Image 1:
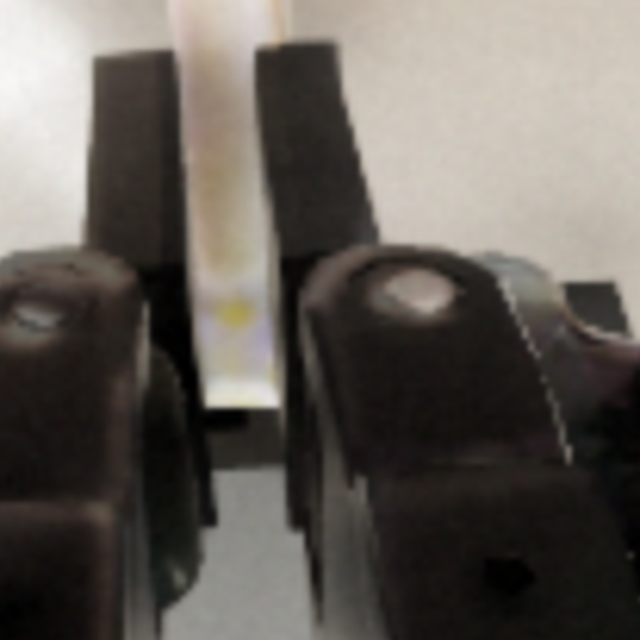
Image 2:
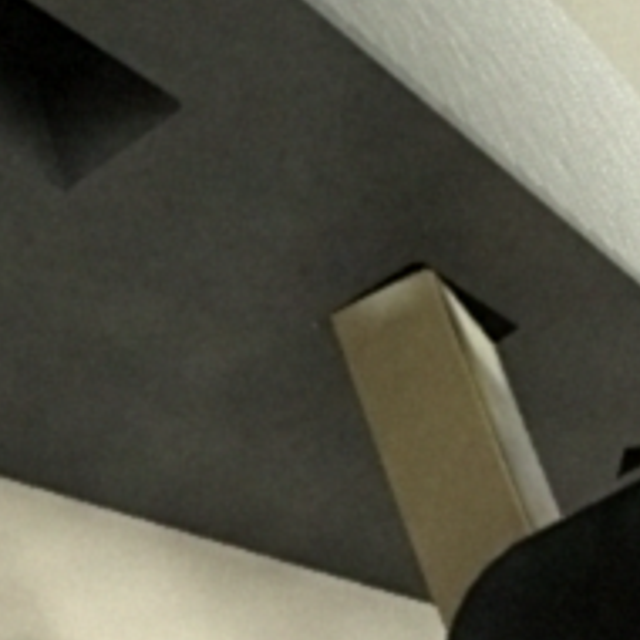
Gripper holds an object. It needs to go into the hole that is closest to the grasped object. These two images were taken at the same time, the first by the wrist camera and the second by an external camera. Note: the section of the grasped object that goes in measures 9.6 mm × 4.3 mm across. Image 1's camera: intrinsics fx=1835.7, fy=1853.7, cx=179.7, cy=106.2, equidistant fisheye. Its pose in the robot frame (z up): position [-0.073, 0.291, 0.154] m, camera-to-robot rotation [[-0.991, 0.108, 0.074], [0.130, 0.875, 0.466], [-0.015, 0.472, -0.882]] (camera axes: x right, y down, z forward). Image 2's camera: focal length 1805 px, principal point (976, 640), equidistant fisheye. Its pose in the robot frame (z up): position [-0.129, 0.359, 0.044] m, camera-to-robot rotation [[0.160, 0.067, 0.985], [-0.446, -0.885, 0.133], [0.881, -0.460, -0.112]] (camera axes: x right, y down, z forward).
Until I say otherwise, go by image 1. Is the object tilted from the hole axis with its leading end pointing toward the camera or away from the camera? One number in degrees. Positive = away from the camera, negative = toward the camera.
-1
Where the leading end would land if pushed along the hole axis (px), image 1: (256, 423)
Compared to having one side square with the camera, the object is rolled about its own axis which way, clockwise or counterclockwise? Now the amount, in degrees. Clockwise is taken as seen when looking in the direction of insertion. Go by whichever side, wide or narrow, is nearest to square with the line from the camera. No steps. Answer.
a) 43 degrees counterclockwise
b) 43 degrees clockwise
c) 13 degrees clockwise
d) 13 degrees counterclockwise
c
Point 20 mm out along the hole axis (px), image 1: (170, 227)
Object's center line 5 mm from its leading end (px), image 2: (453, 429)
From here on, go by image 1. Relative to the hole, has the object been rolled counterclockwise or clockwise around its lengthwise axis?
Clockwise
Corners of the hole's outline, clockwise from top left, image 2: (313, 324), (417, 258), (521, 328), (426, 385)
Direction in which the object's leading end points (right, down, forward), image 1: [0.08, 0.89, 0.45]
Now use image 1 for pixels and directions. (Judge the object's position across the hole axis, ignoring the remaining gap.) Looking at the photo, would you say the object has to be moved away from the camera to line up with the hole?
Yes
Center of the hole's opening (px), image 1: (188, 414)
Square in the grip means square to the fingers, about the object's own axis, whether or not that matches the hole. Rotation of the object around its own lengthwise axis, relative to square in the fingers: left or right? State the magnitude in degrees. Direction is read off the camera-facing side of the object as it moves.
12 degrees left
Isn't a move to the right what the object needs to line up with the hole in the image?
No
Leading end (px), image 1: (254, 397)
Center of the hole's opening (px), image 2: (422, 326)
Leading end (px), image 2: (413, 323)
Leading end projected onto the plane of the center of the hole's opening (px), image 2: (390, 263)
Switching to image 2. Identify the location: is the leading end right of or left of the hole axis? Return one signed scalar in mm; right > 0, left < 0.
-0.3
